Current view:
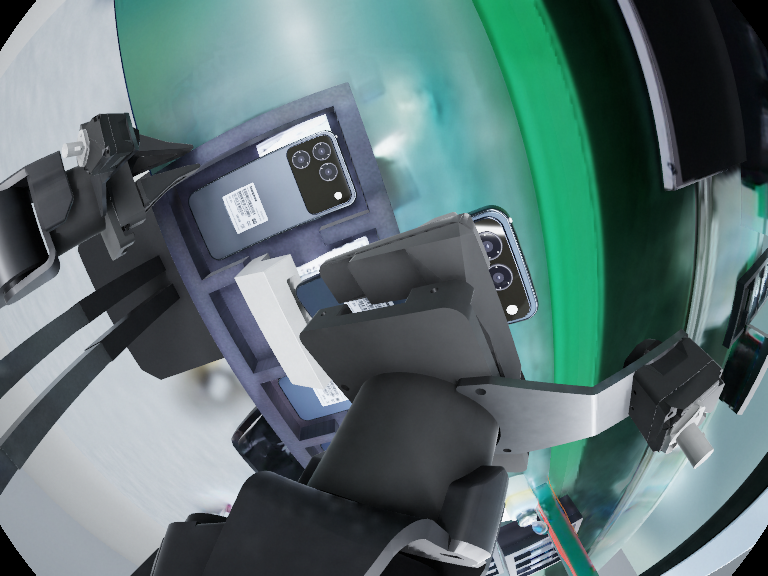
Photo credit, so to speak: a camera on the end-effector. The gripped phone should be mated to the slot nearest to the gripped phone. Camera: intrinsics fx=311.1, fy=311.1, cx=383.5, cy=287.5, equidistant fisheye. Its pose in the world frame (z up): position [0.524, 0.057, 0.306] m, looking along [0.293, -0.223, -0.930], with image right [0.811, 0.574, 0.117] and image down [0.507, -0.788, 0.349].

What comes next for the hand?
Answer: Swing the gripped phone's tail end 11° toward the bottom of the picture, pivoting on its leading end. Turn it 6° clockwise, as seen from its tail end. Shift the gripped phone 4.7 mm toward the top of the picture and 5.0 mm away from the viewer. Then slide it straight in.

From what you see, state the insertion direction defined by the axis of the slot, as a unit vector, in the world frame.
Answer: [-0.49, -0.67, -0.56]

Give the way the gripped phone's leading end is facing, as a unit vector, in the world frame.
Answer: [-0.38, -0.80, -0.47]
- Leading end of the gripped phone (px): [320, 324]
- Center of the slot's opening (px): [310, 319]
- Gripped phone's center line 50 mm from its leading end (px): [370, 310]
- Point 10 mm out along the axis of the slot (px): [318, 319]
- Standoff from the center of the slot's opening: 16.7 mm
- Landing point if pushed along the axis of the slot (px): [306, 325]
